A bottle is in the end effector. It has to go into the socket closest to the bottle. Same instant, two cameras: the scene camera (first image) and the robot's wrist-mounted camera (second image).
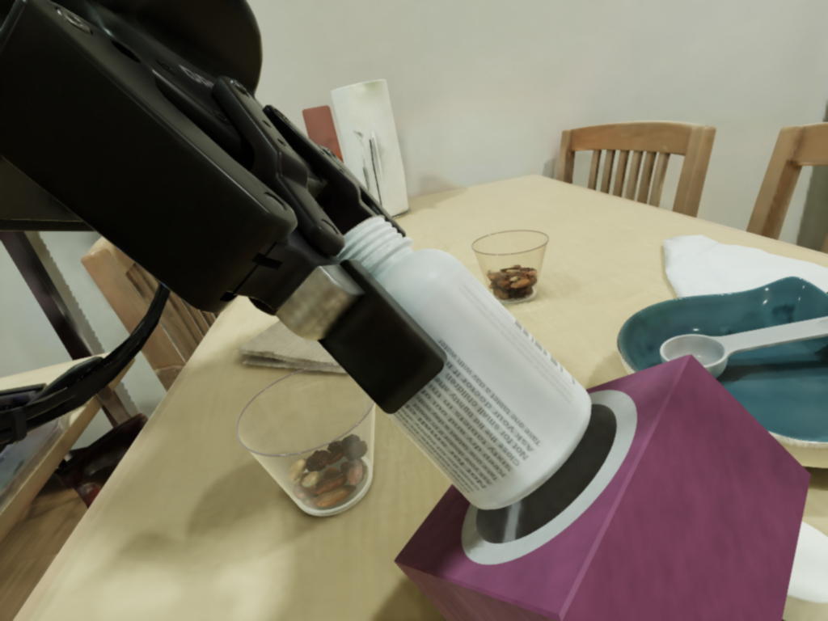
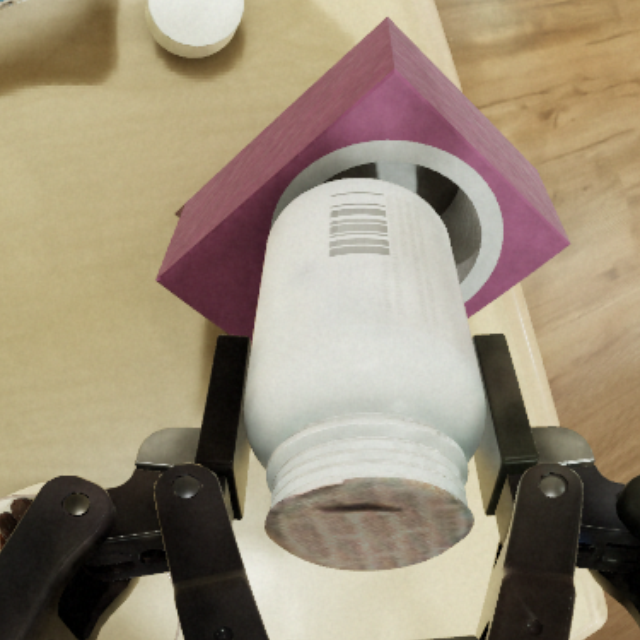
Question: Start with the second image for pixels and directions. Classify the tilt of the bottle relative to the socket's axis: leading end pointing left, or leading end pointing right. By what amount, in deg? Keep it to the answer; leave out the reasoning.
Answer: 1° left
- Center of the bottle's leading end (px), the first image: (531, 449)
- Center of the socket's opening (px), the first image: (541, 467)
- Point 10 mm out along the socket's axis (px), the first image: (517, 442)
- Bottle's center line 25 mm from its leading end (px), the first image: (477, 392)
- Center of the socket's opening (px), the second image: (387, 244)
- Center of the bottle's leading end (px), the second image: (358, 251)
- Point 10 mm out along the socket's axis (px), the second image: (388, 265)
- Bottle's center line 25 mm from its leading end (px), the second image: (360, 311)
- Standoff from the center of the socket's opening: 2.8 mm
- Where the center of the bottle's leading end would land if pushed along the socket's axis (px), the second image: (358, 245)
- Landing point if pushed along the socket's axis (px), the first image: (538, 456)
